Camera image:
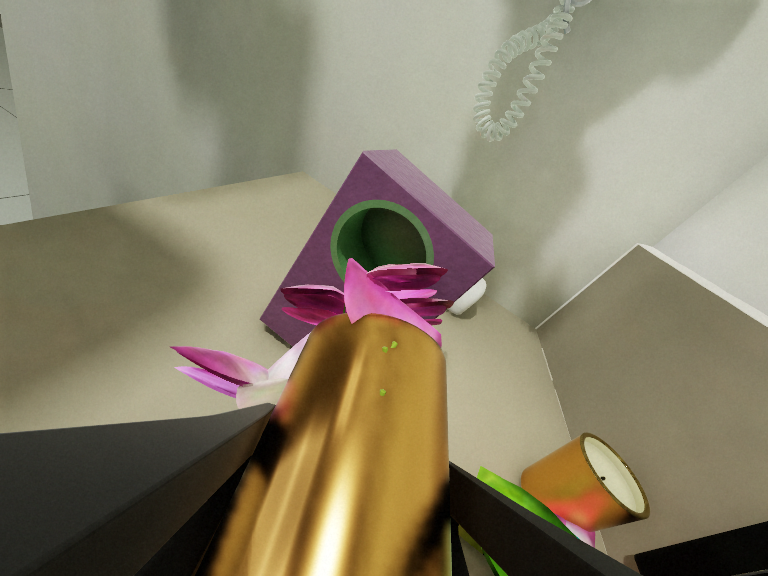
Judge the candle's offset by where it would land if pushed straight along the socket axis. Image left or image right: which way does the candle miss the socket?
Image right

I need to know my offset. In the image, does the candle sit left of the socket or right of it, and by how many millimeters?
Right of it, 20 mm

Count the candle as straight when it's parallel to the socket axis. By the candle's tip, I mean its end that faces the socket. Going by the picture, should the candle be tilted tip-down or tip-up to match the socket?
tip-down

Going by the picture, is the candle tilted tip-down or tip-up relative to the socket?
tip-up

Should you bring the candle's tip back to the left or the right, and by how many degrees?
The right, 7°

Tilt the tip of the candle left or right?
Right

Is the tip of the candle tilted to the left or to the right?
The tip is tilted to the left.

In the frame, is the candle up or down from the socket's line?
It's down from the line in the frame.

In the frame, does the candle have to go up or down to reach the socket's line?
It has to go up in the frame.

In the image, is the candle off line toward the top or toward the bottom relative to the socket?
Toward the bottom
